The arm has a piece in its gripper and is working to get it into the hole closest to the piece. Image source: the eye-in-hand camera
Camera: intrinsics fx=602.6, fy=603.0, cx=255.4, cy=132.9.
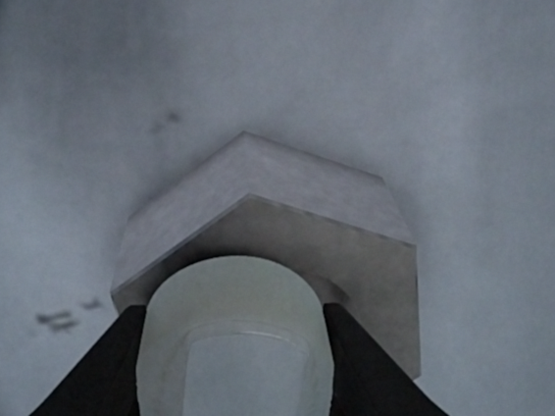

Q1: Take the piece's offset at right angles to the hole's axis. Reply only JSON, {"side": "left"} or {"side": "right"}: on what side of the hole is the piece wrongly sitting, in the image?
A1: {"side": "left"}

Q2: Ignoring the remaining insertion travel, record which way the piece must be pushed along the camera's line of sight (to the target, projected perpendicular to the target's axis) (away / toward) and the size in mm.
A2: Away, 8.4 mm

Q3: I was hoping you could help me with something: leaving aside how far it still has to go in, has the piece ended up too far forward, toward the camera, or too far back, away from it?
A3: forward

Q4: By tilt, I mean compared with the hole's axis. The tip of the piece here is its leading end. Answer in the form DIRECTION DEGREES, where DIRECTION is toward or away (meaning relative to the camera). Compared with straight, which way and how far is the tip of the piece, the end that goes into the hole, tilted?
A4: toward 1.8

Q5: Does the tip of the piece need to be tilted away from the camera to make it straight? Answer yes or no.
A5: yes
